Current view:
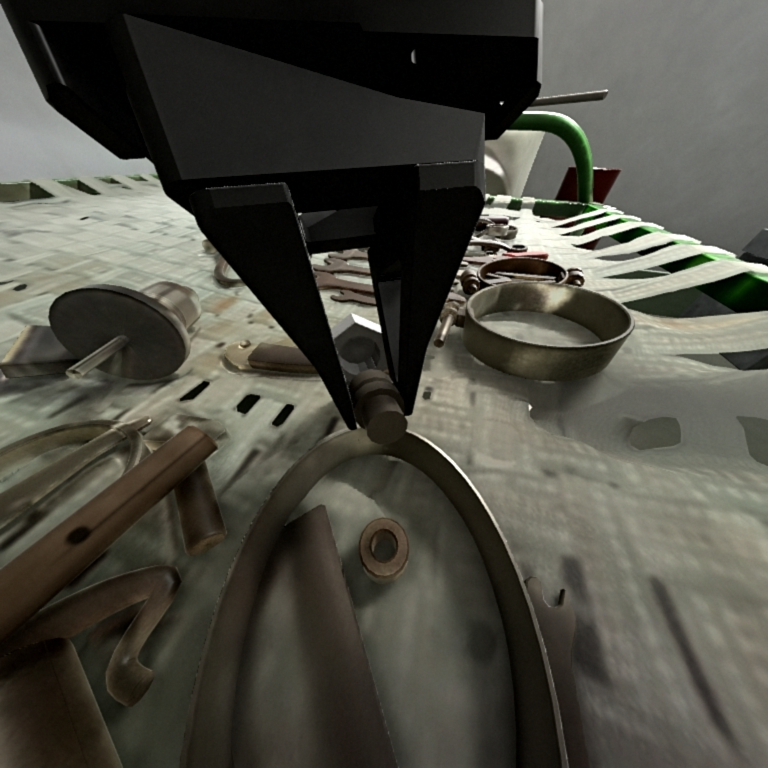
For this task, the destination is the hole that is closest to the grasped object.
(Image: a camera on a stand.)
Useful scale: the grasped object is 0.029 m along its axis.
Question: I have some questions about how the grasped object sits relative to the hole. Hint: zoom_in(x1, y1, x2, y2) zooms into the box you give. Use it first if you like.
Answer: zoom_in(270, 280, 440, 450)
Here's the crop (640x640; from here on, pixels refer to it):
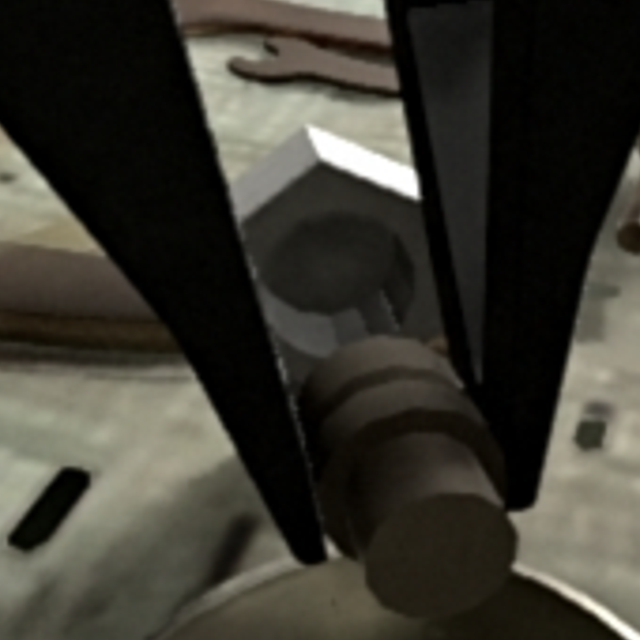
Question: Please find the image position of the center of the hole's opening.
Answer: (338, 287)
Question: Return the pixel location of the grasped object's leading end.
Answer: (380, 413)
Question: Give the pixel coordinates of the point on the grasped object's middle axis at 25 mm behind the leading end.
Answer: (428, 534)
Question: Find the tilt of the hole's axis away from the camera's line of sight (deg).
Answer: 22.9°
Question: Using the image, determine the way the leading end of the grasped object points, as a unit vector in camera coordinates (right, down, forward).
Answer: [-0.25, -0.47, 0.85]
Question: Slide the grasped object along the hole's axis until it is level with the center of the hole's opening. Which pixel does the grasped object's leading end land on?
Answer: (343, 311)
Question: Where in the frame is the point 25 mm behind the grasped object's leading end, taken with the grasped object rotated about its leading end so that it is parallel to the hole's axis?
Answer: (423, 534)
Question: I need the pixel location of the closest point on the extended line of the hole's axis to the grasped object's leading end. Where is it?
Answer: (375, 384)
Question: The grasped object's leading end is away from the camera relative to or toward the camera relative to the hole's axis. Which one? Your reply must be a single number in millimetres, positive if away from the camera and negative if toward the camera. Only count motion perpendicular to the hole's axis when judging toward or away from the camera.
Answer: 4
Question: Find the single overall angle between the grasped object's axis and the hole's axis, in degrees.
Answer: 1.3°
